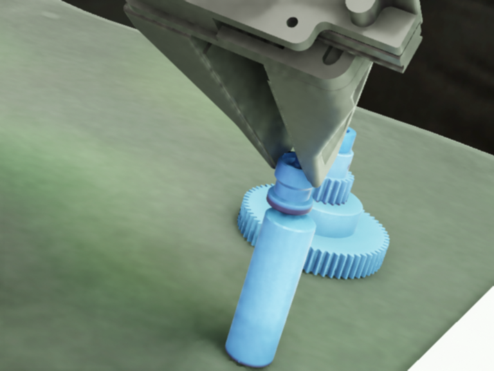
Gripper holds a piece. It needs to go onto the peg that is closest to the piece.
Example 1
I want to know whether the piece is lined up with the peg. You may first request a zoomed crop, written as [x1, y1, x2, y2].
[240, 140, 340, 240]
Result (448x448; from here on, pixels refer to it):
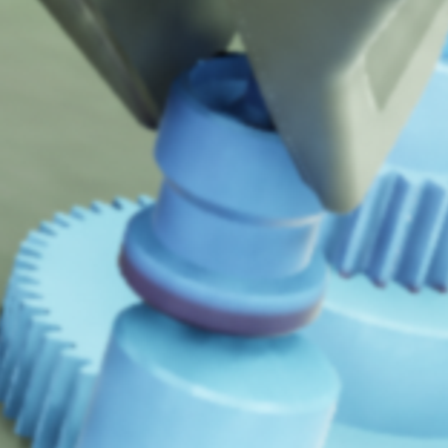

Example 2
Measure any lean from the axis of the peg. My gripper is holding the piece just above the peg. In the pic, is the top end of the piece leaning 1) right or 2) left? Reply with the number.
2

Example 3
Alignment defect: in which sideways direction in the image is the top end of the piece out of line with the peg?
Left

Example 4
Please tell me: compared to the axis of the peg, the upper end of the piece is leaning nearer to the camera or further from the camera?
nearer

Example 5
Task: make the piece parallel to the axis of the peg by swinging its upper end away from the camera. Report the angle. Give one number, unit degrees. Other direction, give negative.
4

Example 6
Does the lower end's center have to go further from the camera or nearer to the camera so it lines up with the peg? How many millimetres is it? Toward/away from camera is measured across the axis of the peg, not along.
nearer, 5.9 mm

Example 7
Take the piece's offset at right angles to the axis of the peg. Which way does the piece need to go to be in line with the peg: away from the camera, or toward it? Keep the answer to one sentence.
It needs to go toward the camera.

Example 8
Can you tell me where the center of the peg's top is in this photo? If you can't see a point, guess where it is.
[229, 349]

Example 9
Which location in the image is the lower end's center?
[218, 288]

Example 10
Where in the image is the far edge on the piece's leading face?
[231, 244]

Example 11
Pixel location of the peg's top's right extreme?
[343, 385]

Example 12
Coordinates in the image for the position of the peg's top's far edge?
[242, 305]

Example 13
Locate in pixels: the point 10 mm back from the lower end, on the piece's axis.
[251, 159]

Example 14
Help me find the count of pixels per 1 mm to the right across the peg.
14.9

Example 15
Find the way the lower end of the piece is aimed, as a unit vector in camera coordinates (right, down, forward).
[-0.21, 0.88, 0.43]

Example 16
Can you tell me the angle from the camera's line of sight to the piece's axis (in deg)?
64°

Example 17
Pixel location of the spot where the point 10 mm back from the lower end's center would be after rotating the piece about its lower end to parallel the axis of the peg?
[258, 157]

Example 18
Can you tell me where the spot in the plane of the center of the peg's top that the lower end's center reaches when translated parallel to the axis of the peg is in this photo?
[211, 308]

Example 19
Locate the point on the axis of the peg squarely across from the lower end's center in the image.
[235, 329]

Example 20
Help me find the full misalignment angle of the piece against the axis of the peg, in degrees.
5°
